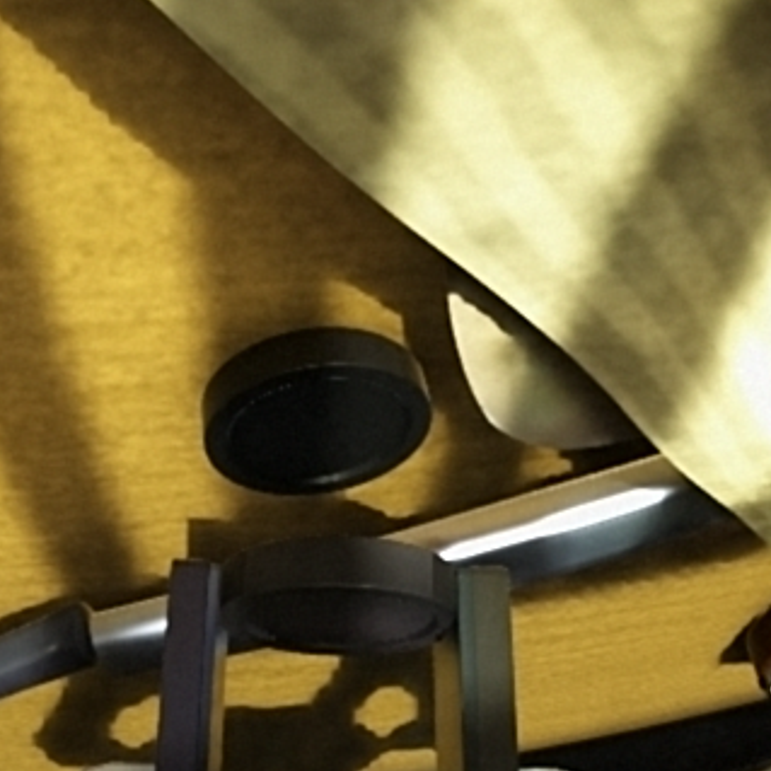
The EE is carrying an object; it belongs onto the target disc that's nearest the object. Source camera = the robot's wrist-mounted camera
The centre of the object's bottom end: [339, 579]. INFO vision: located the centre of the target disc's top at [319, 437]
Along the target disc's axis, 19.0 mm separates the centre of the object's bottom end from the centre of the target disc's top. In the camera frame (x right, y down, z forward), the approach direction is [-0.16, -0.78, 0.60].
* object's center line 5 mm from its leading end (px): [338, 614]
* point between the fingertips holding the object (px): [337, 585]
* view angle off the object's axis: 71 deg
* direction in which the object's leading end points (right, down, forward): [0.01, -0.85, 0.53]
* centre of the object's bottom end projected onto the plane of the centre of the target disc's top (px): [319, 460]
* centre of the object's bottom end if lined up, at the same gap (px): [340, 559]
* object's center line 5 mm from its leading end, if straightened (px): [345, 613]
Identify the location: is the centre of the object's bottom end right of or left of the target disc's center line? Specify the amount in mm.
left, 0.6 mm
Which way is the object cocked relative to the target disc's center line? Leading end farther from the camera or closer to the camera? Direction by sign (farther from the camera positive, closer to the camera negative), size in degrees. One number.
-5
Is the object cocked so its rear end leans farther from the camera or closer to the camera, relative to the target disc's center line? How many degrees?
farther, 5 deg
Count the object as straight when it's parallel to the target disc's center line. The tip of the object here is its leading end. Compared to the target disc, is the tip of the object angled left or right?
Right.
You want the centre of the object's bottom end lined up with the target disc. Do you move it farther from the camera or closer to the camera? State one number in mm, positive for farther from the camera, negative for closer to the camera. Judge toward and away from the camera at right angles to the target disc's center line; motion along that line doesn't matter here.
-5.8
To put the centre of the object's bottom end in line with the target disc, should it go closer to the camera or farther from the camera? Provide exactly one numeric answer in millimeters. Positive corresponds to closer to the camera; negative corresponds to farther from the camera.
5.8
